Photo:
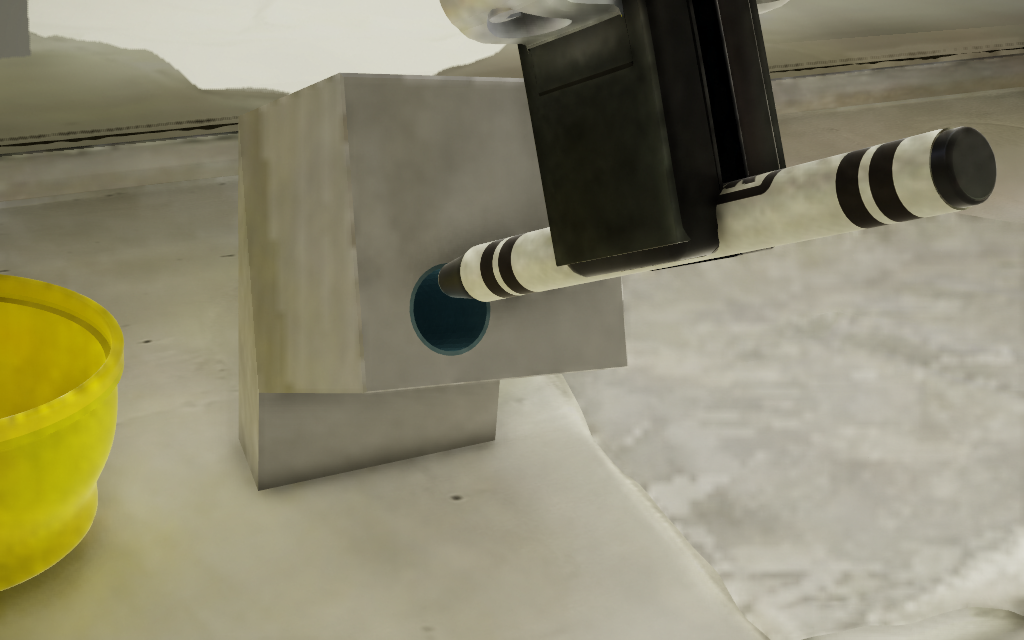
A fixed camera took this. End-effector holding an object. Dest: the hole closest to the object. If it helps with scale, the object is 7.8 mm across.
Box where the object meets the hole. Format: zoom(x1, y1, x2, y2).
zoom(320, 90, 620, 390)
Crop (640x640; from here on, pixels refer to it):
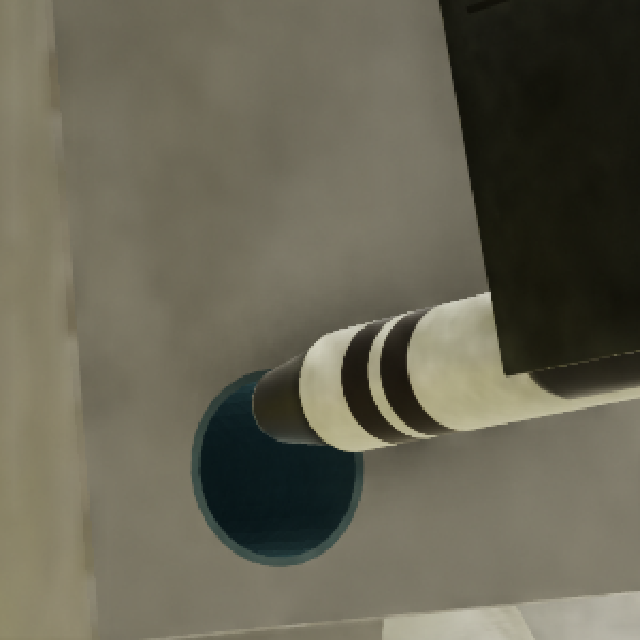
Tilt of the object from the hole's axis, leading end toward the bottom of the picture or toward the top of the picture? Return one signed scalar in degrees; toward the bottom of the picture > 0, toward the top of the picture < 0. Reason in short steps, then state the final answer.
Leading end at (276,407)
20 mm back along its center line: (455,367)
If it were straight, that would be at (437,386)
The difference has a component of 16.9 px toward the top of the picture
At about 16.46 px/mm, that's 16.9 / 16.46 = 1.0 mm
Its back end leans asin(1.0 / 20) = 3° that way, so its leading end points toward the bottom of the picture
=> +3
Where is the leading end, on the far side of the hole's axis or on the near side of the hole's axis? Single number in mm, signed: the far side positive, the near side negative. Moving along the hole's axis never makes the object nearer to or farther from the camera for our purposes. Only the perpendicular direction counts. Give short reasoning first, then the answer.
Leading end at (276,407), hole at (278,467)
Gap along the axis ≈ 10.6 mm
Pushed straight in, it lands at (200,416)
Its miss has a component of 71.7 px to the near side
Scale that way ≈ 12.62 px/mm
Offset = 71.7 / 12.62 = 5.7 mm
=> -5.7
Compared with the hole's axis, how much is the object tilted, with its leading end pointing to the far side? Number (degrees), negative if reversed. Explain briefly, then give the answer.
If it were straight, the object would be seen about 30° from end-on
It's seen about 34° from end-on
Its back end leans 34 - 30 = 4° to the far side, so its leading end points to the near side
=> -4
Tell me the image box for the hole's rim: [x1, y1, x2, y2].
[199, 378, 355, 557]
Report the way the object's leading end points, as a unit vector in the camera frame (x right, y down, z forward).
[-0.58, 0.10, 0.81]
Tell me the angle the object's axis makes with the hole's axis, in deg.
5 deg
